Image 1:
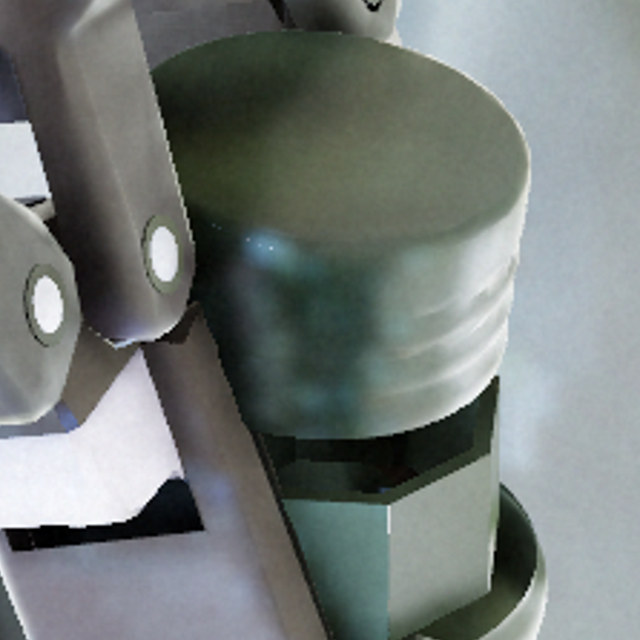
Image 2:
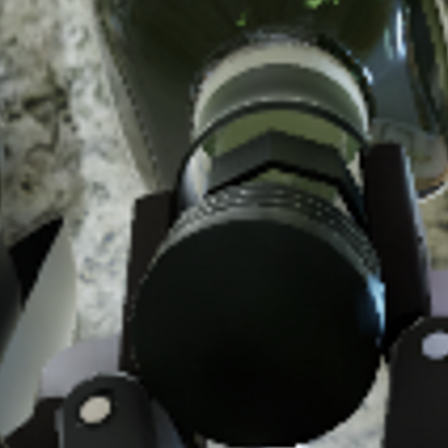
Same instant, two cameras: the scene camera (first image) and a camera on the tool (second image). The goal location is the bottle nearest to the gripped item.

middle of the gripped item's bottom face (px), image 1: [302, 322]
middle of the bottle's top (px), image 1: [338, 406]
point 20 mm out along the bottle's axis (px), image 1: [337, 189]
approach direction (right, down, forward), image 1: [0.00, 0.82, 0.57]
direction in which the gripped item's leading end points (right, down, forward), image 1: [-0.11, 0.83, 0.55]
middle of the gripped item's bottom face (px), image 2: [267, 292]
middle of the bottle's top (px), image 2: [280, 247]
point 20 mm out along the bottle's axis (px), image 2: [280, 312]
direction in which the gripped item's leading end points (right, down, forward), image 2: [0.09, -0.20, 0.98]
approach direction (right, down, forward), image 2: [0.00, -0.28, 0.96]
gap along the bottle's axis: 5 mm
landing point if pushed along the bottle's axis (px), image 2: [268, 276]
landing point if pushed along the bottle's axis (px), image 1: [303, 376]
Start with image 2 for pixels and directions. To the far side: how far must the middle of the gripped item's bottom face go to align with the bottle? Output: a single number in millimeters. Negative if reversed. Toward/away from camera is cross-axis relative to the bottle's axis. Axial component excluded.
-4
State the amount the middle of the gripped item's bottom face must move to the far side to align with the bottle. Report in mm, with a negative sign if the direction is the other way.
-4
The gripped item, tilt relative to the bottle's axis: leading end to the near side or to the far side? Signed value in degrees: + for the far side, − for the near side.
+4
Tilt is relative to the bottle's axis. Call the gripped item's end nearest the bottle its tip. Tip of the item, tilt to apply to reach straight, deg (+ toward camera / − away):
4°
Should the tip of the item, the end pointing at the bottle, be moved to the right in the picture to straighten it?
No
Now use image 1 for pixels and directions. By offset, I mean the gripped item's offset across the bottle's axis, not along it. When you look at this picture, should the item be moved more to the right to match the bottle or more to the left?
right
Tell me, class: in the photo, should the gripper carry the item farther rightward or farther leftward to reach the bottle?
It should carry it farther rightward.
